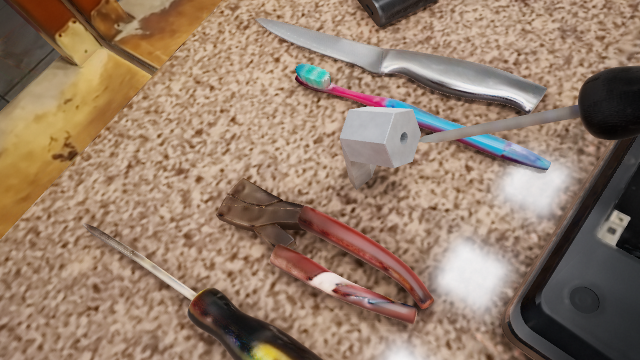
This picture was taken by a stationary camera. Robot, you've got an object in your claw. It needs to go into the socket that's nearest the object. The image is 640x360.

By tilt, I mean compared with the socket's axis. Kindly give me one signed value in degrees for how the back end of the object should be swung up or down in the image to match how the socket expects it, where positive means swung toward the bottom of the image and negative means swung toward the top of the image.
+14°
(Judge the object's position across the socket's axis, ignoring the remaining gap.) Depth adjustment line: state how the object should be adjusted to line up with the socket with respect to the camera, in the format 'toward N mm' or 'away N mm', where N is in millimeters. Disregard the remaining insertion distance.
toward 7 mm
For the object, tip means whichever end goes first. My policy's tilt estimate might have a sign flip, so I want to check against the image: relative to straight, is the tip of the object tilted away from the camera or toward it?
The tip is tilted away from the camera.
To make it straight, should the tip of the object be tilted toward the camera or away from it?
The tip should be tilted 7° toward the camera.
